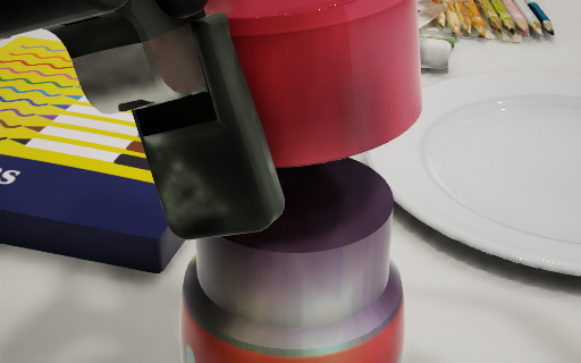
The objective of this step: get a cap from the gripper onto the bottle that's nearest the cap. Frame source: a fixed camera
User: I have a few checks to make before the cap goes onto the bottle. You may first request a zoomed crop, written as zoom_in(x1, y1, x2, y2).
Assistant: zoom_in(120, 0, 470, 350)
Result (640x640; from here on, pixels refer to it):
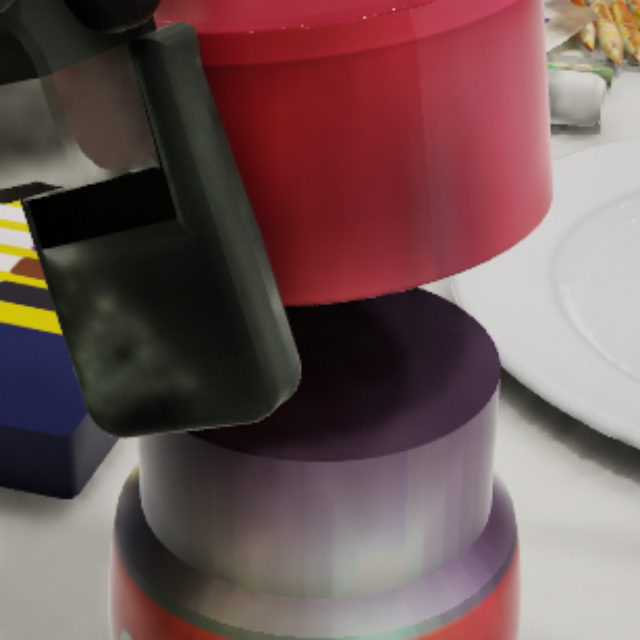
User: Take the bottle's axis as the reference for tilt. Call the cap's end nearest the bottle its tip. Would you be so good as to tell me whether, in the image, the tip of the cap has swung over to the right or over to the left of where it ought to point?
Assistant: It has swung 7° over to the right.
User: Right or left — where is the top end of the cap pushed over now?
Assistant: It is pushed over to the left.
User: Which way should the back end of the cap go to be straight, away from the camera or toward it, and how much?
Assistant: Toward the camera, 5 degrees.
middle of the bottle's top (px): (318, 355)
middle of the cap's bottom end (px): (319, 209)
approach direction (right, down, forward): [-0.01, 0.87, 0.50]
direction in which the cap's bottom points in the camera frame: [0.11, 0.90, 0.42]
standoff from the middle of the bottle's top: 18.5 mm
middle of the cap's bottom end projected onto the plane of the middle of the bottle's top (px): (317, 355)
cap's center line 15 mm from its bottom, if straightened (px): (321, 80)
